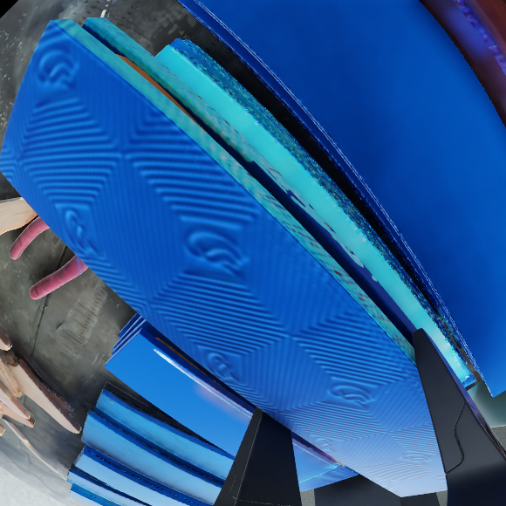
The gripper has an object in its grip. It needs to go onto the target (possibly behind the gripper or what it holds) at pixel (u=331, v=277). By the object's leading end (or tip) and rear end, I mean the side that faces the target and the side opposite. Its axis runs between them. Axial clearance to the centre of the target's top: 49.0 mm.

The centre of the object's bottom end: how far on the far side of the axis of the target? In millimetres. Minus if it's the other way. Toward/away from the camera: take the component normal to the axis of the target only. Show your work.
Leading end at (338, 338), target at (331, 277)
Gap along the axis ≈ 49.0 mm
Pushed straight on, it lands at (327, 280)
Its miss has a component of 1.9 px further from the camera
Scale that way ≈ 1.66 px/mm
Offset = 1.9 / 1.66 = 1.1 mm
Final answer: 1.1

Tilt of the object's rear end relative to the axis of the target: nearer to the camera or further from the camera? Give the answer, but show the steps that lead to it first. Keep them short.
Leading end at (338, 338)
20 mm back along its center line: (333, 378)
If it were straight, that would be at (344, 373)
The difference has a component of 4.2 px further from the camera
At about 1.94 px/mm, that's 4.2 / 1.94 = 2.2 mm
Its rear end leans asin(2.2 / 20) = 6° that way, so its leading end points nearer to the camera
Final answer: Further

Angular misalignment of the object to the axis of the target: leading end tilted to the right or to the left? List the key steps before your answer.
Leading end at (338, 338)
20 mm back along its center line: (333, 378)
If it were straight, that would be at (344, 373)
The difference has a component of 12.5 px to the left
At about 2.81 px/mm, that's 12.5 / 2.81 = 4.4 mm
Its rear end leans asin(4.4 / 20) = 13° that way, so its leading end points to the right
Final answer: Right

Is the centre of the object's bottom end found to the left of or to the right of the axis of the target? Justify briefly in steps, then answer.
Leading end at (338, 338), target at (331, 277)
Gap along the axis ≈ 49.0 mm
Pushed straight on, it lands at (327, 280)
Its miss has a component of 4.1 px to the left
Scale that way ≈ 1.9 px/mm
Offset = 4.1 / 1.9 = 2.2 mm
Final answer: Left

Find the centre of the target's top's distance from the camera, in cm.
16.6 cm
